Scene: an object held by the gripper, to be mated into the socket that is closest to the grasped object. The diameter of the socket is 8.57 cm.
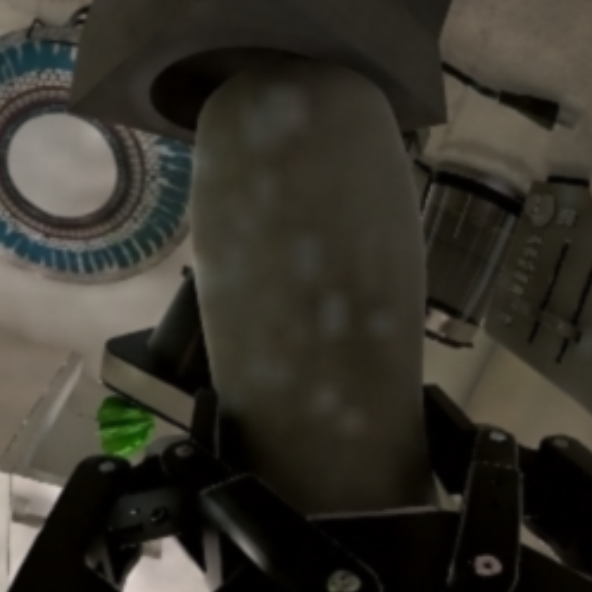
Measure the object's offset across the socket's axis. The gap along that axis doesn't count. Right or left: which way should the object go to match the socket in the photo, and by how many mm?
Left, 18.1 mm
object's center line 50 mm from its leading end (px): (306, 226)
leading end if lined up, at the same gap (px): (251, 123)
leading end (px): (295, 123)
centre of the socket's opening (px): (251, 101)
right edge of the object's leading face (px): (386, 125)
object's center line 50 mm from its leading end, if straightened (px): (293, 236)
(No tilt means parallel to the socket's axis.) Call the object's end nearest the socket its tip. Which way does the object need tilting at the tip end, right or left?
Right
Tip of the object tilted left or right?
Left
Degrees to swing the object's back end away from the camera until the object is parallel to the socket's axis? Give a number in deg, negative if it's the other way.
14.0
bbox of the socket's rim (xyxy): [149, 46, 353, 140]
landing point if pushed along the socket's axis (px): (295, 101)
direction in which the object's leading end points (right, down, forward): [-0.03, -0.99, 0.13]
